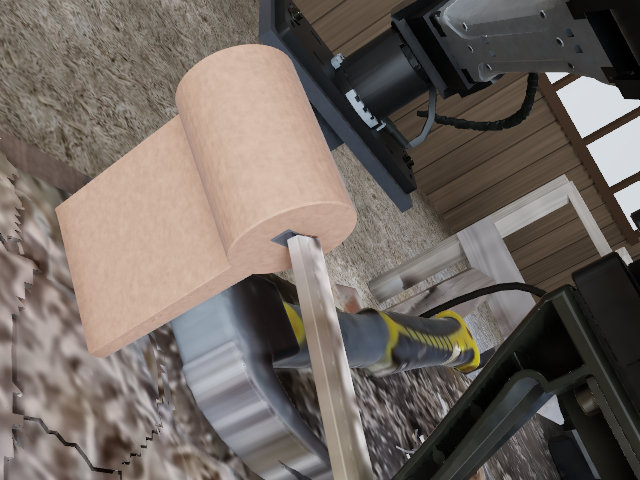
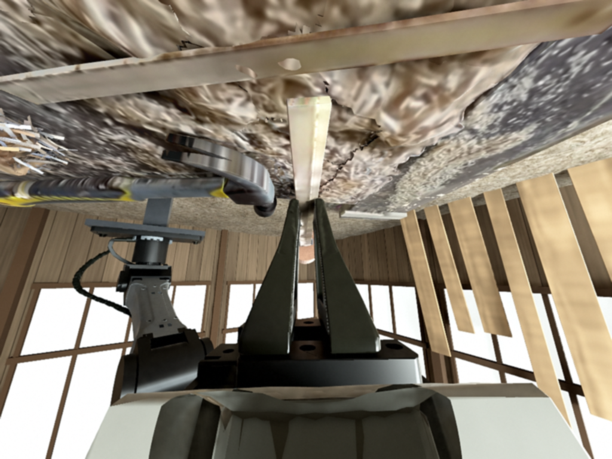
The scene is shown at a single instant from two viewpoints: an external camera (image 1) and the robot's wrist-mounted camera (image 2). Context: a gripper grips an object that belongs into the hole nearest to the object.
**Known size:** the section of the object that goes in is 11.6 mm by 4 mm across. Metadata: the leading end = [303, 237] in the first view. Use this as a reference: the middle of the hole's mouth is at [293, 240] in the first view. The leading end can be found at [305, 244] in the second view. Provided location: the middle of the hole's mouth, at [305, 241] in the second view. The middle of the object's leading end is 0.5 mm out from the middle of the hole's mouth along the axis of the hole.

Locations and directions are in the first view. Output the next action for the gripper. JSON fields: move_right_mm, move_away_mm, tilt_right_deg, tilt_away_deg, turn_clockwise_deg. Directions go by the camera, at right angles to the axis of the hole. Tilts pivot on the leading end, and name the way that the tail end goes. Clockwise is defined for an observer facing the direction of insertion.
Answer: {"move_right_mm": -2.7, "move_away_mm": 0.8, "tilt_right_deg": 8, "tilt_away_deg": -5, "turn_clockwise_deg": 7}
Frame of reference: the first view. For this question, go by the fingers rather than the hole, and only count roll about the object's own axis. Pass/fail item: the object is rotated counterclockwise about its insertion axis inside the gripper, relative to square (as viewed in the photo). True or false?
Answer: True
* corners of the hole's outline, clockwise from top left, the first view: [273, 240], [289, 231], [312, 241], [297, 250]
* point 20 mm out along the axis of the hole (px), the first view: [318, 305]
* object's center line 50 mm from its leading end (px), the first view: [342, 420]
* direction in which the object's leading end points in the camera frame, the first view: [-0.20, -0.92, 0.33]
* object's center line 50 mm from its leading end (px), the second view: [305, 223]
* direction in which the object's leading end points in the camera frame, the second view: [-0.01, 0.40, 0.92]
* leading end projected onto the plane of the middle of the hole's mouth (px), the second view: [305, 244]
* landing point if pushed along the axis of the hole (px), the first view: [302, 236]
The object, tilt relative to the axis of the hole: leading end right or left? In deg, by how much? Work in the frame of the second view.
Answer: right, 1°
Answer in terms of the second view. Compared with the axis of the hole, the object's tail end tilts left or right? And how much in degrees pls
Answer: left, 1°
